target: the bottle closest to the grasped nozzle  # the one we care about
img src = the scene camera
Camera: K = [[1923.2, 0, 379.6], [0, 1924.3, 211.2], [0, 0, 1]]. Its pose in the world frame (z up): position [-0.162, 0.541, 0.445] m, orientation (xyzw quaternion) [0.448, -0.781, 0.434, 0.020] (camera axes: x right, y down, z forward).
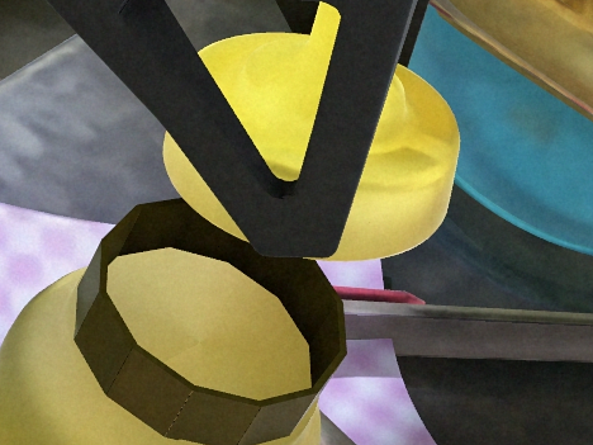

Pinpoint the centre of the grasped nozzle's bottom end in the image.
(305, 176)
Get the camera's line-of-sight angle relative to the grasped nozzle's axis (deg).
56
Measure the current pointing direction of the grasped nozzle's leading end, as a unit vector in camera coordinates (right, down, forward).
[-0.19, 0.81, 0.56]
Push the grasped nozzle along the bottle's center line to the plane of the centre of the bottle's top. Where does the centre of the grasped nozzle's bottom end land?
(279, 220)
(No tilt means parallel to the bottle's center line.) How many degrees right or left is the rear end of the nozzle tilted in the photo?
16° left.
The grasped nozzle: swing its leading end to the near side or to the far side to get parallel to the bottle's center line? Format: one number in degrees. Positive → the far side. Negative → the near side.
+4
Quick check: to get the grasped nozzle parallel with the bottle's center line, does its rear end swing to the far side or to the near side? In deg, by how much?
4° to the near side
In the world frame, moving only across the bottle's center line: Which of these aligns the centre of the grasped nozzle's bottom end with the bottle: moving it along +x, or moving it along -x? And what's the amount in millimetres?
12 mm -x
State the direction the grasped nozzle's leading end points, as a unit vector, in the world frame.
[-0.27, -0.08, -0.96]
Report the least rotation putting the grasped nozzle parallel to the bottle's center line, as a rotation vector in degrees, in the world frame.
[5, -15, 0]
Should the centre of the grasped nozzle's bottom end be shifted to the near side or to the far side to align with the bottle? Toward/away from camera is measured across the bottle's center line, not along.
near side
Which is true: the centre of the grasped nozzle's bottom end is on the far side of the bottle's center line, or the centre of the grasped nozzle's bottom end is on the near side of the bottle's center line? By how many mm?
27 mm to the far side
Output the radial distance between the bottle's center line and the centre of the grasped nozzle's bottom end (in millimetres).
27
